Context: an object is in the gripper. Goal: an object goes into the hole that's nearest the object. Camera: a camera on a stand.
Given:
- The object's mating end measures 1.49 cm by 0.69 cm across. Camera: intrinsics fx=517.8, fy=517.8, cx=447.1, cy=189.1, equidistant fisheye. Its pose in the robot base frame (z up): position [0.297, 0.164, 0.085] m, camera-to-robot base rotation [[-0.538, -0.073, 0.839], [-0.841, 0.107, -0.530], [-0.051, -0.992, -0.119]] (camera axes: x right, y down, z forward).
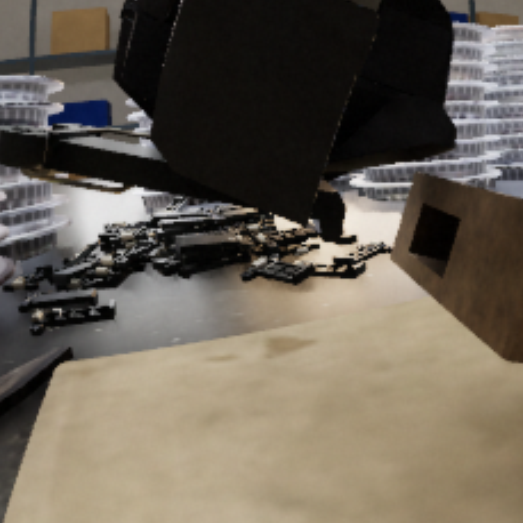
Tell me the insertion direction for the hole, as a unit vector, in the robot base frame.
[-0.18, -0.92, -0.35]

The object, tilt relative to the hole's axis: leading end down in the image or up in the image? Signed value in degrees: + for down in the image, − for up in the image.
-5

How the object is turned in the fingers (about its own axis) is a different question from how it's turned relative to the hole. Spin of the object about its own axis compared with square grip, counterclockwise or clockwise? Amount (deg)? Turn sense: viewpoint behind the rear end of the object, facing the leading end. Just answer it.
Clockwise, 1 degree

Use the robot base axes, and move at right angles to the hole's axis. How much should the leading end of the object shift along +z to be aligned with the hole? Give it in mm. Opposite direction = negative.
-0.2

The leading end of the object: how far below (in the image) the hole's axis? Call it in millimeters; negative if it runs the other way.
-0.2
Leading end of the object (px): (337, 210)
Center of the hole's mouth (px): (432, 237)
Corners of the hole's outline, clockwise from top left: (423, 202), (461, 218), (442, 278), (408, 252)
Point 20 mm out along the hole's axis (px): (309, 204)
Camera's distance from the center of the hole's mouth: 8.2 cm
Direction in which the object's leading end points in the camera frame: [0.91, 0.18, 0.37]
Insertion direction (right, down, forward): [0.89, 0.27, 0.38]
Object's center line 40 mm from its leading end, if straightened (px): (82, 136)
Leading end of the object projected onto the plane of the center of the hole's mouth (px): (431, 235)
